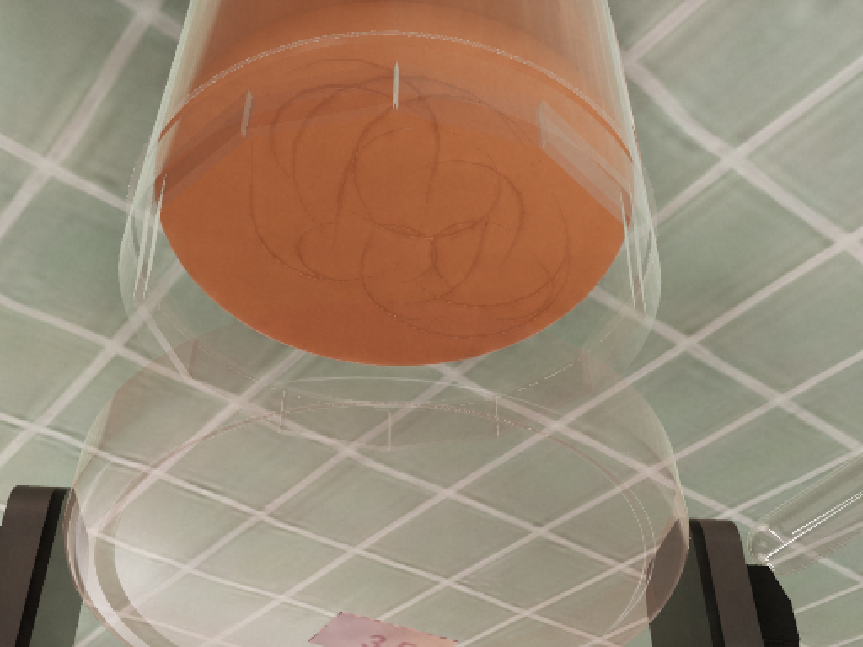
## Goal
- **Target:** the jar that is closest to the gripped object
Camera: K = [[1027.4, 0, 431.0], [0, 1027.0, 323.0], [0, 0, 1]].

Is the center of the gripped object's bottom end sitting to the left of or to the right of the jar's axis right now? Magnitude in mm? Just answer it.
0 mm
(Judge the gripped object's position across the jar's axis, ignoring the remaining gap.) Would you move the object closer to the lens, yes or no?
Yes
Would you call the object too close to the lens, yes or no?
No
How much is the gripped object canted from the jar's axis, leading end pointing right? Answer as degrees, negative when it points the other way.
-1
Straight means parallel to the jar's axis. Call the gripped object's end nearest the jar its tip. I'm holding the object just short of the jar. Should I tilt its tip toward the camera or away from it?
Toward the camera.
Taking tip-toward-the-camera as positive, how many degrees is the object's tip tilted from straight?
-5 degrees
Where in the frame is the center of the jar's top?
(390, 310)
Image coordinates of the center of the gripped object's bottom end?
(380, 514)
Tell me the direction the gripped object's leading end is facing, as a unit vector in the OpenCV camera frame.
[-0.03, -0.70, 0.71]
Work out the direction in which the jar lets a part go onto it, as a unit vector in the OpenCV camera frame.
[0.00, -0.76, 0.65]
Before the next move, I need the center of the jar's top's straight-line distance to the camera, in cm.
15.2 cm
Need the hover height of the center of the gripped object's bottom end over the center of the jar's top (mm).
26 mm
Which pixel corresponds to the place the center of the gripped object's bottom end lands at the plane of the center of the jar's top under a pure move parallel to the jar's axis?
(386, 367)
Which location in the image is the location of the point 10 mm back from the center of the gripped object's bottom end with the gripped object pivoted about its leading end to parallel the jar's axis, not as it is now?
(378, 579)
